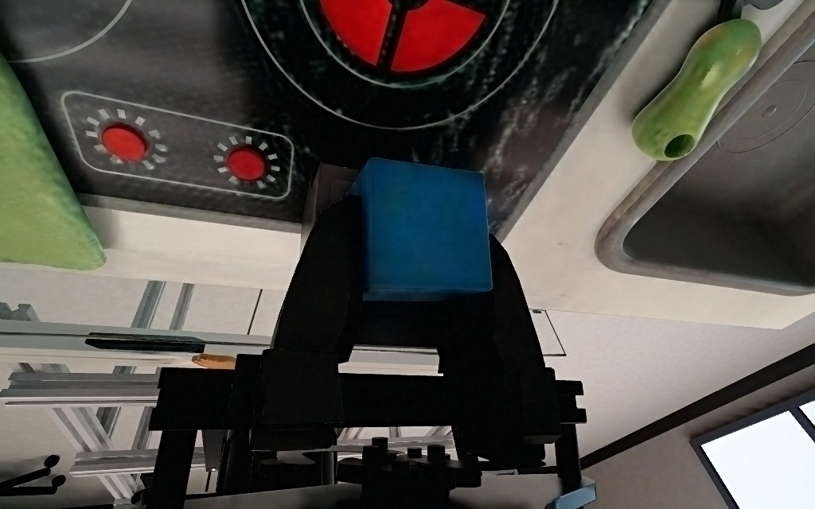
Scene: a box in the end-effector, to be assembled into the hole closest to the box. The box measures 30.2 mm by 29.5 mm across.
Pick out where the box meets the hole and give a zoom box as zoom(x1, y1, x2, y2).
zoom(260, 110, 500, 350)
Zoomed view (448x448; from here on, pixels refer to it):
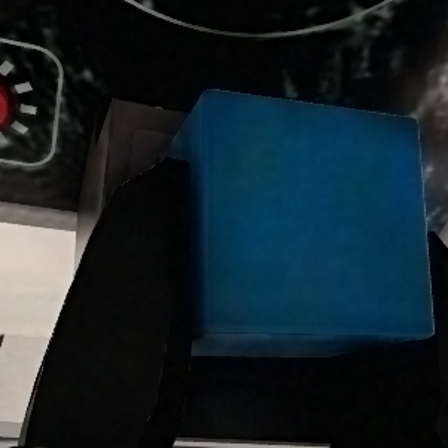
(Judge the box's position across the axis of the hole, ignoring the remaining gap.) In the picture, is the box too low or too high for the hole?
It's too low in the picture.
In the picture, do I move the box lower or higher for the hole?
Move it higher in the picture.
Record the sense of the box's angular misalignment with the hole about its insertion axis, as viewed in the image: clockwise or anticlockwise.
anticlockwise
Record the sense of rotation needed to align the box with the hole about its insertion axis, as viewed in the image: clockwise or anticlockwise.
clockwise
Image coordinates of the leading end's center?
(244, 265)
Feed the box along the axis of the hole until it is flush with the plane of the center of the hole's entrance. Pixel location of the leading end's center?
(240, 268)
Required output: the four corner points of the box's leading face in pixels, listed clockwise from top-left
(151, 169), (326, 186), (333, 358), (149, 357)
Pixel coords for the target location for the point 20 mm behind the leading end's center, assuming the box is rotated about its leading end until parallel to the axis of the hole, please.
(291, 234)
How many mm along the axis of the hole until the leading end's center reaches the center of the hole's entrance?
2.2 mm
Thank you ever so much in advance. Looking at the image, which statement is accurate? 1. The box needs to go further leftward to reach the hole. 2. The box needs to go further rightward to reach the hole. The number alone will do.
2
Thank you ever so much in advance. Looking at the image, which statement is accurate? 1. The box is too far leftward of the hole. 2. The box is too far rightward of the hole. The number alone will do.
1
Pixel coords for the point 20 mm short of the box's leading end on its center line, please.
(291, 235)
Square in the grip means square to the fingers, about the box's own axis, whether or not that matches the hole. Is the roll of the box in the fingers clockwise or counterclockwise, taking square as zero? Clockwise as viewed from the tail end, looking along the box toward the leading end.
Counterclockwise
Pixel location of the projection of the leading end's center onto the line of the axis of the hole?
(250, 258)
